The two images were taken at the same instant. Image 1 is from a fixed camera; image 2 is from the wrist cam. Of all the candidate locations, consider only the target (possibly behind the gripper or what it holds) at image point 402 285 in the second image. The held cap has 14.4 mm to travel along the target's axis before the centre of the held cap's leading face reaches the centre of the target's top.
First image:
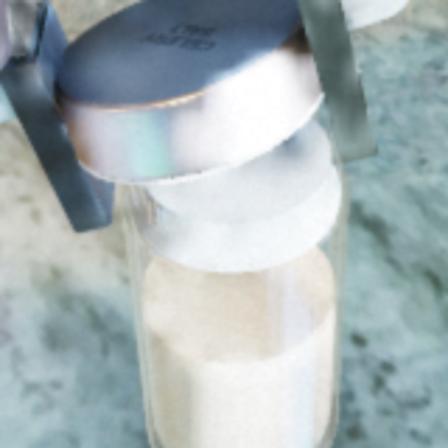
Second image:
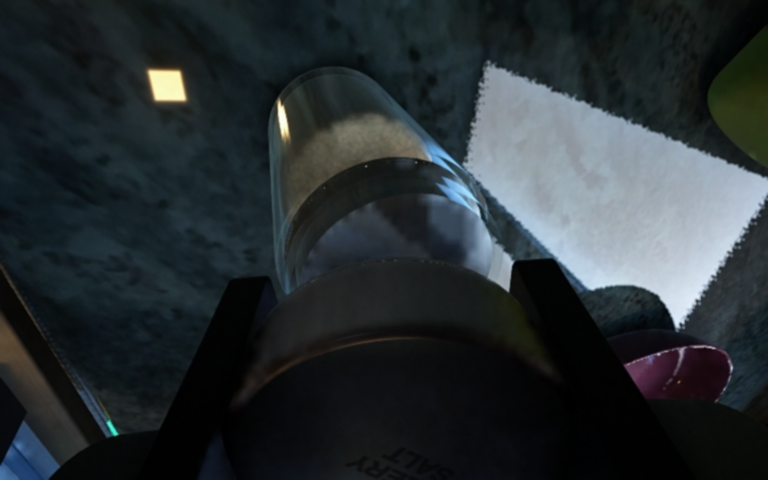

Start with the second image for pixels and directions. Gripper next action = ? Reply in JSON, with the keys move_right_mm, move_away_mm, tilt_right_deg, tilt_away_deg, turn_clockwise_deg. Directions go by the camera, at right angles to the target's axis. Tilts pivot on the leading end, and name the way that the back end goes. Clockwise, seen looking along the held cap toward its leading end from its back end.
{"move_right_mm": 6.7, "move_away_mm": -4.4, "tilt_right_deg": 11, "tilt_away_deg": 11, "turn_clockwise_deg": 0}

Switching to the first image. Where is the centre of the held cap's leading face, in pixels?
(200, 108)

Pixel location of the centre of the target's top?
(234, 148)

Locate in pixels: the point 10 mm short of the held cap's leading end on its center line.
(184, 59)

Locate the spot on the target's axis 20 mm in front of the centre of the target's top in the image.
(230, 62)

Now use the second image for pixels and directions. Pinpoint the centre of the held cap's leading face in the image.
(395, 378)

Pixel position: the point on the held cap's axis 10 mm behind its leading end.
(398, 435)

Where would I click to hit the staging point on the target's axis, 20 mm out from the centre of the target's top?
(442, 377)

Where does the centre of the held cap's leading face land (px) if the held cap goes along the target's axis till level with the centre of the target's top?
(374, 314)

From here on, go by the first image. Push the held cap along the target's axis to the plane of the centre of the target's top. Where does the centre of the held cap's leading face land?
(203, 170)
